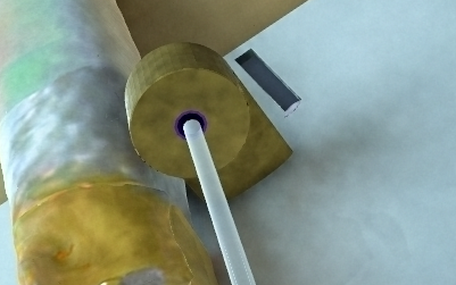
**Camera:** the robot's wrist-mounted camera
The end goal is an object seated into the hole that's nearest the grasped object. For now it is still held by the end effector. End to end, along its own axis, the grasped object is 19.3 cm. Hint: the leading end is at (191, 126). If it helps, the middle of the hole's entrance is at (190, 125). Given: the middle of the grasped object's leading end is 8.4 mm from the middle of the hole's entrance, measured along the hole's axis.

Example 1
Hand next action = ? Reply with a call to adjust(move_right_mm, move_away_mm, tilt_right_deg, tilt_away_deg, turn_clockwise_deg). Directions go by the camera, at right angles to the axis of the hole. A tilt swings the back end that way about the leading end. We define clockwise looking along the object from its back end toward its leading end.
adjust(-0.2, 3.6, 0, -7, 0)

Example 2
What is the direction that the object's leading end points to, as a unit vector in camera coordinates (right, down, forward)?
[-0.17, -0.51, 0.84]

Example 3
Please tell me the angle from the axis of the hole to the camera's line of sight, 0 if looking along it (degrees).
27

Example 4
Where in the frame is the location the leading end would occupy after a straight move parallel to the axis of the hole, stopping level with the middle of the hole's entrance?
(188, 116)

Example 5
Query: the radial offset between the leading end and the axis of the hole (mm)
3.6
